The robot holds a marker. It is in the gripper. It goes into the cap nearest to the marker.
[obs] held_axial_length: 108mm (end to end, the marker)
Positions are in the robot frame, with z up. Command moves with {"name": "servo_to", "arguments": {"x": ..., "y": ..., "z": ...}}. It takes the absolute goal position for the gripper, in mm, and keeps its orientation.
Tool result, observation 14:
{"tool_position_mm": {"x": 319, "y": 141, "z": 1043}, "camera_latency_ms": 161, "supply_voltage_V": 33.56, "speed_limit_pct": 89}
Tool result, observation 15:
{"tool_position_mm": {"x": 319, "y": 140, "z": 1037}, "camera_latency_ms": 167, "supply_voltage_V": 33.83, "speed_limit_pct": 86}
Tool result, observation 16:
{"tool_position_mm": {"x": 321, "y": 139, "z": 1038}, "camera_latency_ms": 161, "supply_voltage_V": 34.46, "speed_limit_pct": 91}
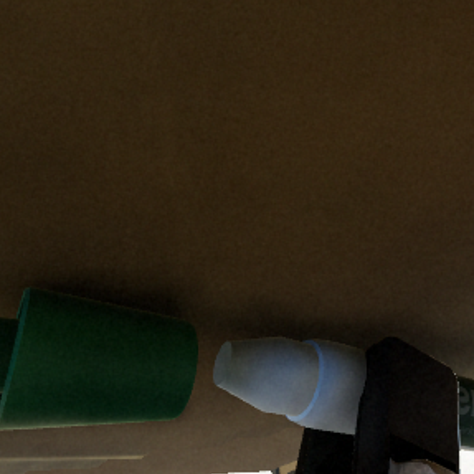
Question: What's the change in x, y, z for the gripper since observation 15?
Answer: {"x": 2, "y": -1, "z": 1}
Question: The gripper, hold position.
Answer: {"name": "servo_to", "arguments": {"x": 321, "y": 139, "z": 1038}}
